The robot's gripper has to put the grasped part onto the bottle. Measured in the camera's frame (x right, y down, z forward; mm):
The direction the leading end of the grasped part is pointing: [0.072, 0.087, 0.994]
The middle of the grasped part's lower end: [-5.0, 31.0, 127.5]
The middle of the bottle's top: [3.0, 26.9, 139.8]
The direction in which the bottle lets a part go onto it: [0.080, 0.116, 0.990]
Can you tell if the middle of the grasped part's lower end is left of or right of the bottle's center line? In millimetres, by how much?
7.0 mm left
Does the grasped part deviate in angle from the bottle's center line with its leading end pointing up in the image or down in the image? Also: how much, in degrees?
2° up
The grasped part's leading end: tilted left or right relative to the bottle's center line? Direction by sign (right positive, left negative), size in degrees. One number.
0
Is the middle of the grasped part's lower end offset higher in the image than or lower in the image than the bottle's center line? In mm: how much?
5.5 mm lower
